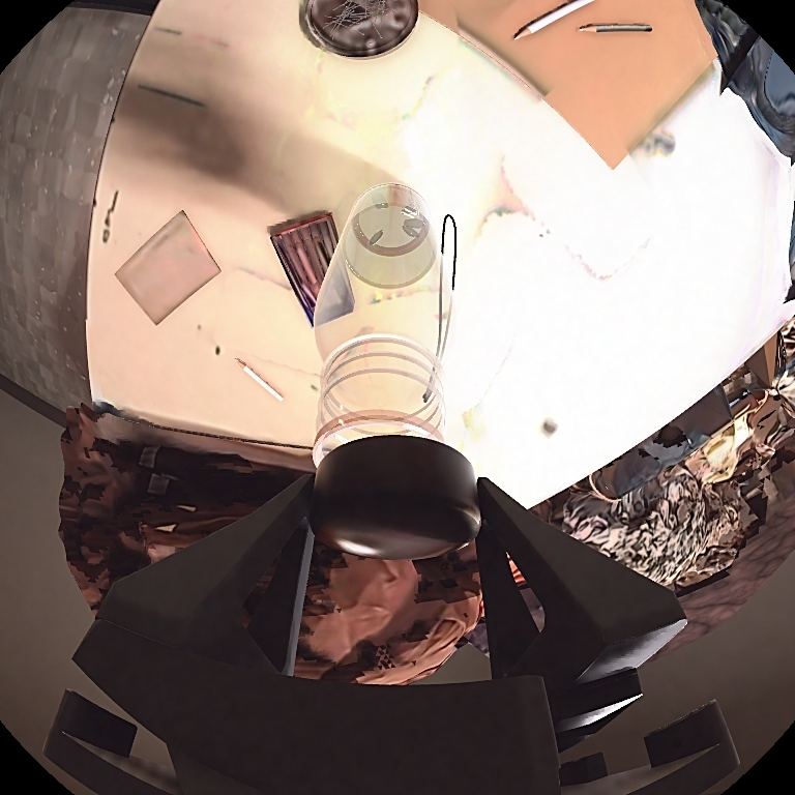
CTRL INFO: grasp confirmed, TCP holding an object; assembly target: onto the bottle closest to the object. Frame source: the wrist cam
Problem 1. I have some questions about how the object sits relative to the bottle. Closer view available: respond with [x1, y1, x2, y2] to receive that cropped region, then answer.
[270, 290, 550, 570]
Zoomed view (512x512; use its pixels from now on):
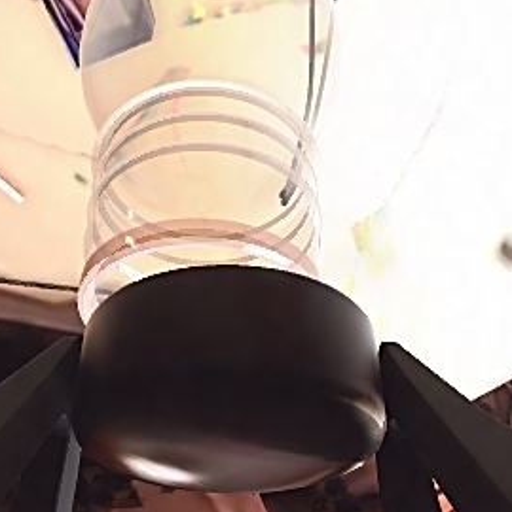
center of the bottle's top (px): (200, 318)
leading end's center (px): (229, 350)
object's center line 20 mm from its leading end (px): (228, 449)
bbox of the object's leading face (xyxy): [86, 262, 375, 409]
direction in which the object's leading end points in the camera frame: [0.01, -0.73, 0.69]
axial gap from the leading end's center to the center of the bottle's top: 5.3 mm
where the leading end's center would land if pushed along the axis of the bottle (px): (230, 326)
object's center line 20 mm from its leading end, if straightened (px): (229, 449)
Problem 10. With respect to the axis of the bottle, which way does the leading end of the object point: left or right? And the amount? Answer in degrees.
right, 0.6°
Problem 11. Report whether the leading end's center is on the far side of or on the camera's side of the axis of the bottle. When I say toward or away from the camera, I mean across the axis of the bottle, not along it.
far side
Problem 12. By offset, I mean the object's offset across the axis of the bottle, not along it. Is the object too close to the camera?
No.
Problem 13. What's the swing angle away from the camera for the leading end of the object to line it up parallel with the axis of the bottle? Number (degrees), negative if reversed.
0.2
